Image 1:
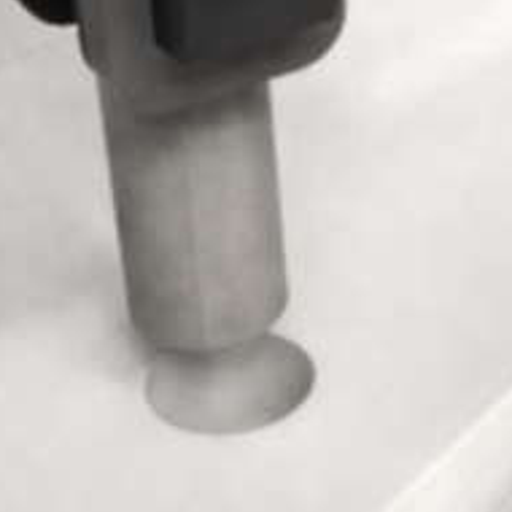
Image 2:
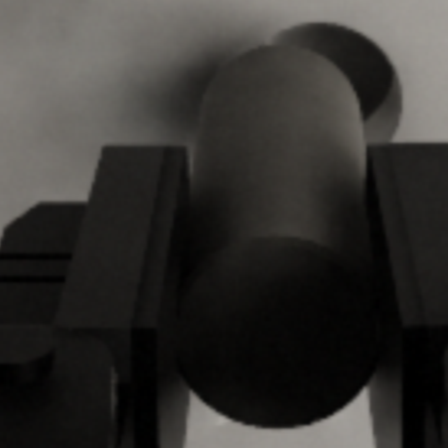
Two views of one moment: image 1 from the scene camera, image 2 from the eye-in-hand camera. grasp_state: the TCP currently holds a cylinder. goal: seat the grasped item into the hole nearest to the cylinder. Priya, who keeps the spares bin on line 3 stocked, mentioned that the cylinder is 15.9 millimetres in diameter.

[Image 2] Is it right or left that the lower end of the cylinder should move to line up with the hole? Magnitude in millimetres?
3.8 mm right
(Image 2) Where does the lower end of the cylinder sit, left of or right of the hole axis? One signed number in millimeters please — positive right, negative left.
-3.8
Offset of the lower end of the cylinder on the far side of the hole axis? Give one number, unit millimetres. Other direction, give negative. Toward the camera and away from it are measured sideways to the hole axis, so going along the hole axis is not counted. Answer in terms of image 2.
-0.2
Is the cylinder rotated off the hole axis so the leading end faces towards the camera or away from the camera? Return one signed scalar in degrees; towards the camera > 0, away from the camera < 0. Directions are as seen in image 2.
1
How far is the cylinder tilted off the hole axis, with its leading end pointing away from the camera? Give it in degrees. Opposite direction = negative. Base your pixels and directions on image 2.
-1
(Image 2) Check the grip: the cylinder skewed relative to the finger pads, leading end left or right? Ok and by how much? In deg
1° right
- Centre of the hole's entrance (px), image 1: [229, 378]
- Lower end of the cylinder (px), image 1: [209, 305]
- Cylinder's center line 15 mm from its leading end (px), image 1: [194, 174]
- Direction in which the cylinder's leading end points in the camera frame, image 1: [0.06, 0.92, 0.39]
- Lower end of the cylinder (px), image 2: [280, 119]
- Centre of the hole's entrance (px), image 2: [318, 102]
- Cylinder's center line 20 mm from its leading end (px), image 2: [278, 193]
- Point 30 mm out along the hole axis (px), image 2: [319, 207]
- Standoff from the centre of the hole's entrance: 6.4 mm
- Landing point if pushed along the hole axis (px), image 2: [281, 99]
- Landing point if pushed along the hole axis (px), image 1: [215, 358]
